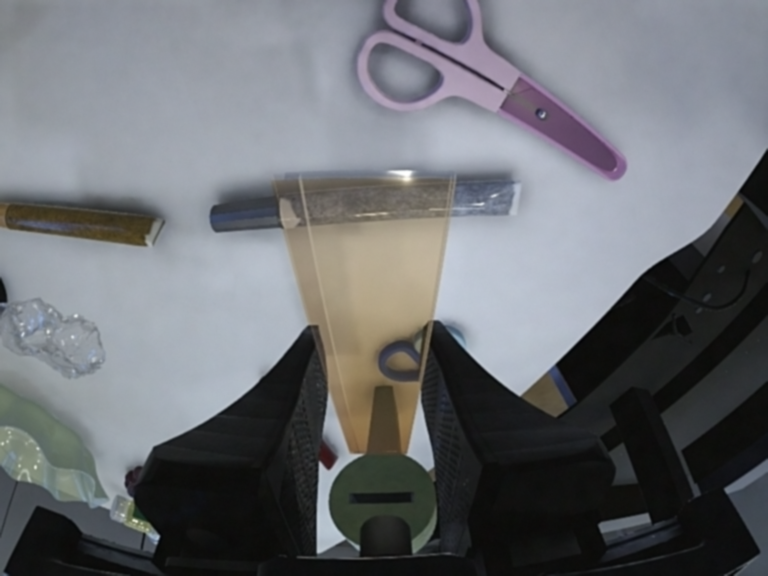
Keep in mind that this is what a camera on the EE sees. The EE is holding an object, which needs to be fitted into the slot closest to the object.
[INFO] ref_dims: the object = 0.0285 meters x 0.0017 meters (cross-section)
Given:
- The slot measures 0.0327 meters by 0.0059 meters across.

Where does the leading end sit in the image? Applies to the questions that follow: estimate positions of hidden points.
(378, 453)

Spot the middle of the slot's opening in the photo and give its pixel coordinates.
(381, 498)

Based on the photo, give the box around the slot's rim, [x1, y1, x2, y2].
[351, 492, 411, 503]

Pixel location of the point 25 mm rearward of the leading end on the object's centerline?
(377, 439)

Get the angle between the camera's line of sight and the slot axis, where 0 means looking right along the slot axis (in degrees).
20

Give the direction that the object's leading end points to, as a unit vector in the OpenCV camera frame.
[0.00, 0.62, 0.79]

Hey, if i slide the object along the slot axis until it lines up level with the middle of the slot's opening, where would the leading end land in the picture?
(385, 474)

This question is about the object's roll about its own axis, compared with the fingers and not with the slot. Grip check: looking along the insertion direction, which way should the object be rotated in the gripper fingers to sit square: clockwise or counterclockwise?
Counterclockwise

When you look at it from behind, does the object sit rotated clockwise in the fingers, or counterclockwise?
clockwise

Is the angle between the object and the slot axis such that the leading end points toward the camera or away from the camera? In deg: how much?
12° away

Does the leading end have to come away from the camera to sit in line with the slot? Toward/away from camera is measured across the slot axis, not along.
No

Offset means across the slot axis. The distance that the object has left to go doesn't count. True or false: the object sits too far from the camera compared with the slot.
True

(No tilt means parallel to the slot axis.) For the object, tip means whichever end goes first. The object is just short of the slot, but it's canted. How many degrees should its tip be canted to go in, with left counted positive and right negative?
-3°

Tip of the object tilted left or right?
Left

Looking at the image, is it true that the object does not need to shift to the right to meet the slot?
Yes

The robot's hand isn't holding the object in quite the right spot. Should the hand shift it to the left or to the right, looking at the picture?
It should shift it to the left.
